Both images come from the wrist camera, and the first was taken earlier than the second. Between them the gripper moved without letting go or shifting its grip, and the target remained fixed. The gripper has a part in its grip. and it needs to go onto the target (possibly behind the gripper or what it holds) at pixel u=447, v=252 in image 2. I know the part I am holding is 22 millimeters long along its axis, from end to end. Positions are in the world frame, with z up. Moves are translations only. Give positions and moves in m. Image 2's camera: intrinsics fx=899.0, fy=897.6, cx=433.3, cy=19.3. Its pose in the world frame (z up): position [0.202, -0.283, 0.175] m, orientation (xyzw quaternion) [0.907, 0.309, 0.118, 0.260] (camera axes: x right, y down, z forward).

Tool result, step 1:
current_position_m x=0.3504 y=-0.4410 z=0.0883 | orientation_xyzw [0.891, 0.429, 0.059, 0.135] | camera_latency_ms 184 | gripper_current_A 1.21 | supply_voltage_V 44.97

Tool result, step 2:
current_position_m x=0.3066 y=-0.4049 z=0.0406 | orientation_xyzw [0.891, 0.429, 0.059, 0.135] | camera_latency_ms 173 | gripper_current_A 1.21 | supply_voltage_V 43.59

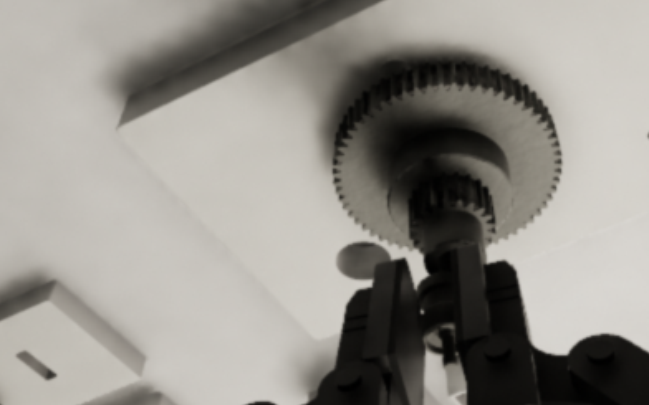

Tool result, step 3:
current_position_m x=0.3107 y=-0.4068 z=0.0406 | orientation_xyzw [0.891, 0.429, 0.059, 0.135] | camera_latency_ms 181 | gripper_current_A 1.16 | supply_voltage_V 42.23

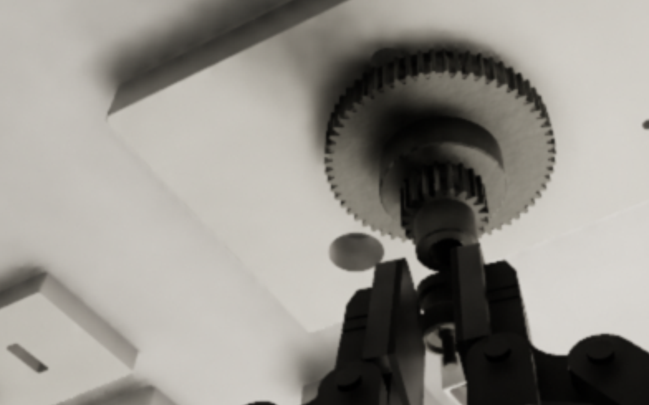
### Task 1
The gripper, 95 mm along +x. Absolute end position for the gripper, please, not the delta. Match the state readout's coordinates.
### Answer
x=0.4057 y=-0.4068 z=0.0406
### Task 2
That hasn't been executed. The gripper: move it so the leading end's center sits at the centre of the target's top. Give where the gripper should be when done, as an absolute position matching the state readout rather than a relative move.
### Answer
x=0.3053 y=-0.3984 z=0.0379
